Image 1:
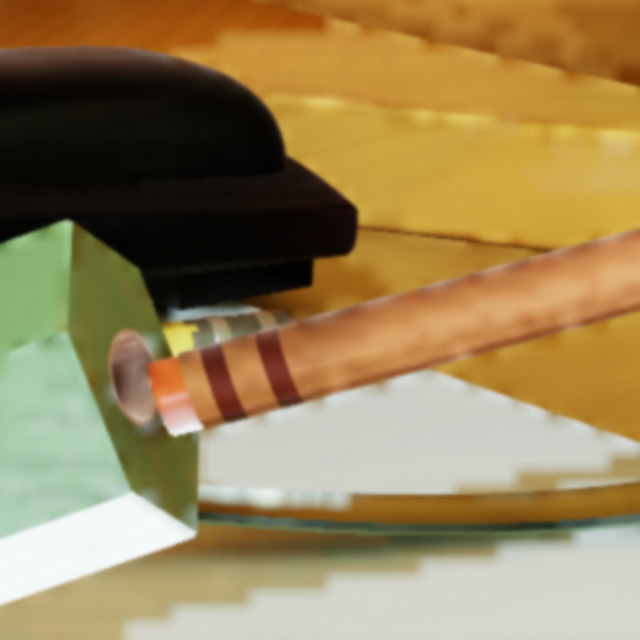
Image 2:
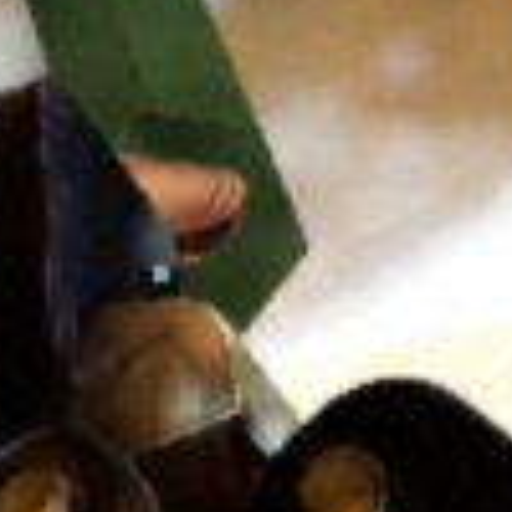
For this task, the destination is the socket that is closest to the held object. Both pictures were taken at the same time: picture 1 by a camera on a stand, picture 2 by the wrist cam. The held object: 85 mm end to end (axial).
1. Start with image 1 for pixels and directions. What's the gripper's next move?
Tilt the held object's rear end 4 degrees up in the image and 15 degrees closer to the camera, pivoting on its leading end. Shift the held object 2.6 mm up in the image and 2.8 mm farther from the camera. Then push it straight in.
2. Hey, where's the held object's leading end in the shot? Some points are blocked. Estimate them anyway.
(156, 401)
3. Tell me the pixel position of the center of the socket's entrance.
(135, 377)
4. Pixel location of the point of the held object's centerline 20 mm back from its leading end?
(376, 340)
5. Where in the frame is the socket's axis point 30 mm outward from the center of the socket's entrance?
(445, 267)
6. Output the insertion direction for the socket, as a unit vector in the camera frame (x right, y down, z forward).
[-0.91, 0.33, 0.25]
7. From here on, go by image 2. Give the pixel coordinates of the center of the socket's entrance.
(185, 227)
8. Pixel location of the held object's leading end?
(201, 200)
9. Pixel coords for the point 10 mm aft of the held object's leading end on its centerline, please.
(174, 198)
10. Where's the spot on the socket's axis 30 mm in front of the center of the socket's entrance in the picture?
(167, 229)
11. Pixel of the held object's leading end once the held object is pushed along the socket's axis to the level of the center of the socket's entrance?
(202, 200)
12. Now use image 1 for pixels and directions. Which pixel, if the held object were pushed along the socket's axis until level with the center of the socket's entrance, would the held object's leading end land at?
(135, 408)
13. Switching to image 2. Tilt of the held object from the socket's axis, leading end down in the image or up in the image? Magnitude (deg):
1 degree down
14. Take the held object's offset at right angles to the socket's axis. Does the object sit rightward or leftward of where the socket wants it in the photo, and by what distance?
Rightward, 2.2 mm
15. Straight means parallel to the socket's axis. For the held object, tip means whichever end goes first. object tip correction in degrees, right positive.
-16
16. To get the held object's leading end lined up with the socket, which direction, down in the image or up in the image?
down
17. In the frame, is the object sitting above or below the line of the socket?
Above
